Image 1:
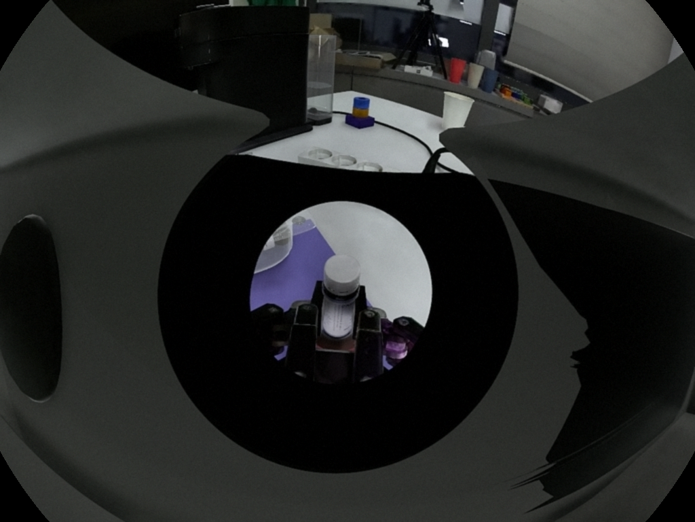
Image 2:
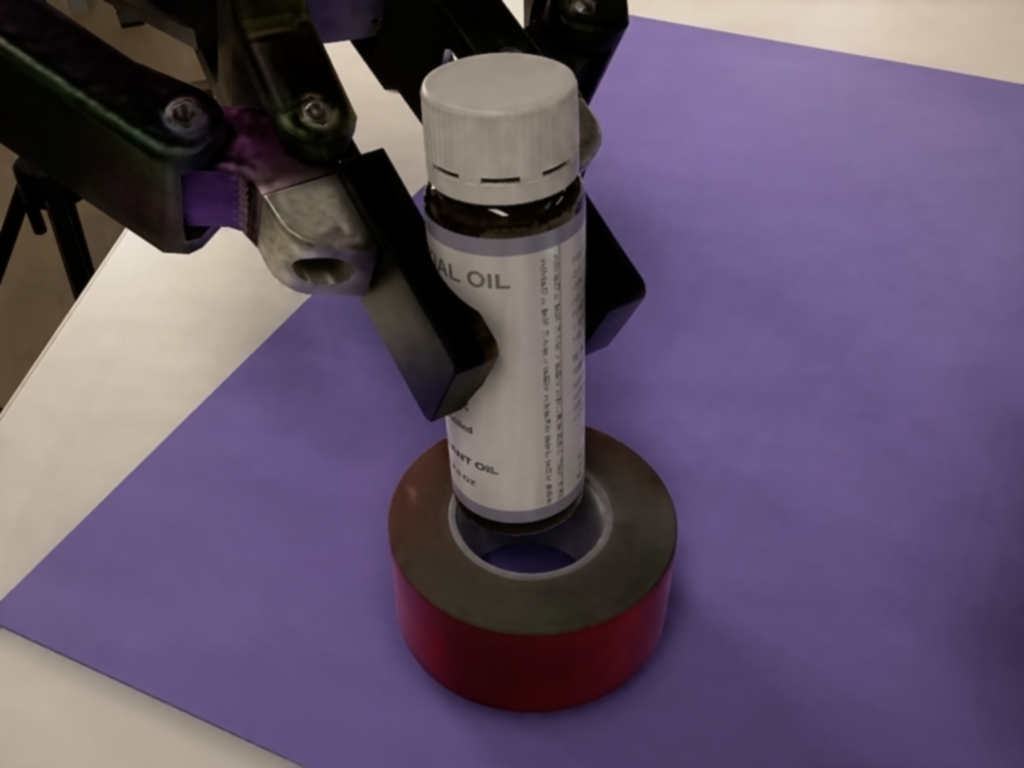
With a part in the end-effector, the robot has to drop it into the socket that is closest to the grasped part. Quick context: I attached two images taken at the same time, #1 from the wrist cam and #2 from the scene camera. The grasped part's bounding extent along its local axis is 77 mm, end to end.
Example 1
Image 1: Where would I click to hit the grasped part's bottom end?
[337, 325]
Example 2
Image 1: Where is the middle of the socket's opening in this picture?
[337, 323]
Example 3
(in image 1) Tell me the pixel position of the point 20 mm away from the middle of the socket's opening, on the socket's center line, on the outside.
[338, 310]
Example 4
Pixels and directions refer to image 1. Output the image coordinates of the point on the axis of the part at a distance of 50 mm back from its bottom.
[340, 292]
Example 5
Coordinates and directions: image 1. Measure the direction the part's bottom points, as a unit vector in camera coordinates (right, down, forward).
[-0.07, 0.63, 0.77]
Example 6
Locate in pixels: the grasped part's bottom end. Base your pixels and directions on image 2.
[518, 491]
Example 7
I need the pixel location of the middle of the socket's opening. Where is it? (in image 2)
[529, 512]
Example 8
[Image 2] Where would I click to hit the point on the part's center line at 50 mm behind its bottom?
[507, 251]
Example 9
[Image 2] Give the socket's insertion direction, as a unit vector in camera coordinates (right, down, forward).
[0.00, 0.75, 0.67]
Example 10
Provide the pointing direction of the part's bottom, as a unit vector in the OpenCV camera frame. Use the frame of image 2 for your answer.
[0.04, 0.79, 0.62]
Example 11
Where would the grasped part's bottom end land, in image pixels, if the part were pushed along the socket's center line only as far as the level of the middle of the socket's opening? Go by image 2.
[518, 501]
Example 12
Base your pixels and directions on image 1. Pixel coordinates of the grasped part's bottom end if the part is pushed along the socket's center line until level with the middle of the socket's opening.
[337, 327]
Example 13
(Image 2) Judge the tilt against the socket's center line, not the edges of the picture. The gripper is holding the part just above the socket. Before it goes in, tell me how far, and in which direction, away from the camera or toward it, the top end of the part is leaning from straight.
4 degrees, away from the camera
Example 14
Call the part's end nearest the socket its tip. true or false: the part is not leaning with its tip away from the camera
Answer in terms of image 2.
true
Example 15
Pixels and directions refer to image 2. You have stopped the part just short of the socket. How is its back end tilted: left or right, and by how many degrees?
Left, 2°
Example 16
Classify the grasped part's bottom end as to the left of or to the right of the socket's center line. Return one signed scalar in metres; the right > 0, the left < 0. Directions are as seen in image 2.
-0.002
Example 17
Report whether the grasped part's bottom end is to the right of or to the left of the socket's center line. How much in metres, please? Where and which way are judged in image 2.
Left, 0.002 m
